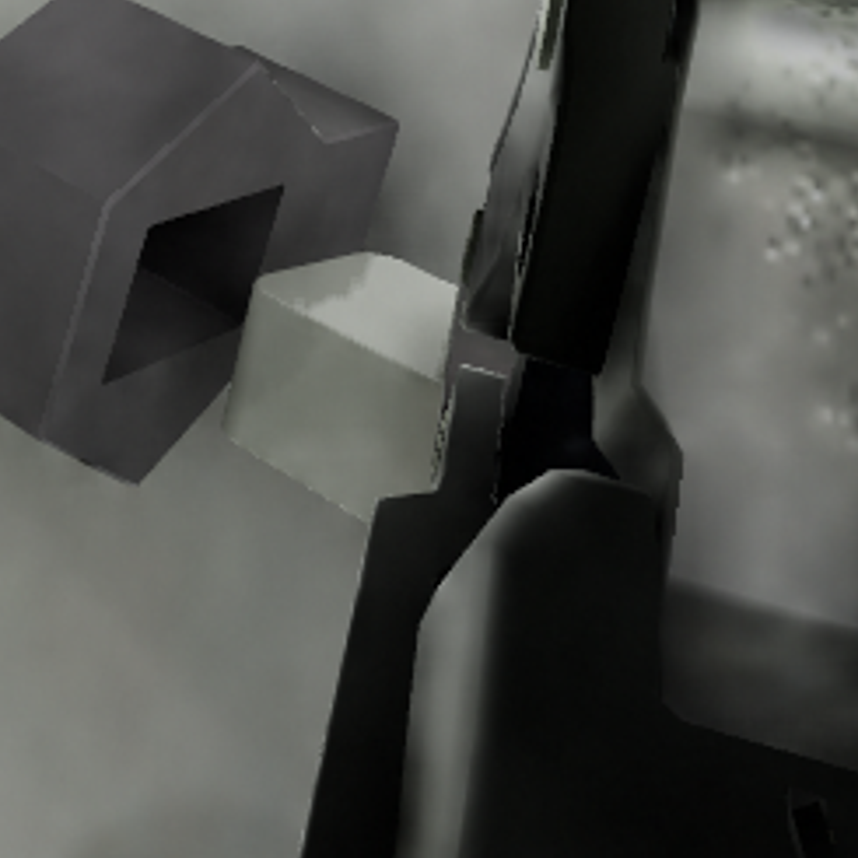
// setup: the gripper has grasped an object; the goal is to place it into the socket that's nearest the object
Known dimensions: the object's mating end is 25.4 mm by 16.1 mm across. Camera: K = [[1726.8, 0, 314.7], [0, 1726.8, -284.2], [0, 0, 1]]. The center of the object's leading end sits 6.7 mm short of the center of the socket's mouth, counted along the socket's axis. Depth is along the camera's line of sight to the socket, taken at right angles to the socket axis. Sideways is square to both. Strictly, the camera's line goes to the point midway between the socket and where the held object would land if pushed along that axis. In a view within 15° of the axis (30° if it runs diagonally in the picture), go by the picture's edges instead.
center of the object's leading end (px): (293, 331)
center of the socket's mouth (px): (198, 278)
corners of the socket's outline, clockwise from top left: (147, 226), (285, 183), (243, 325), (100, 386)
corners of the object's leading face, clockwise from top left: (243, 275), (369, 248), (339, 382), (210, 422)
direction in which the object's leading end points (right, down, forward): [-0.76, -0.19, 0.62]
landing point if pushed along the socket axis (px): (244, 304)
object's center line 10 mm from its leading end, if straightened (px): (369, 374)
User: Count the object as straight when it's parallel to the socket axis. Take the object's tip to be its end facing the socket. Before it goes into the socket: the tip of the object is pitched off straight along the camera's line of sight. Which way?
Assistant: Away from the lens
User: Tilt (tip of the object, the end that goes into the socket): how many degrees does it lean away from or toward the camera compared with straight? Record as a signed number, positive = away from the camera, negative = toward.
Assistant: 9°
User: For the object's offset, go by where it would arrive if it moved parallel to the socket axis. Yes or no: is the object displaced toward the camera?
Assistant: No
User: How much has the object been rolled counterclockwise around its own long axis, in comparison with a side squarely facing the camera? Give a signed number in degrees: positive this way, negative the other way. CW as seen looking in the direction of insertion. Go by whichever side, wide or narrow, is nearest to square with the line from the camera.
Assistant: 25
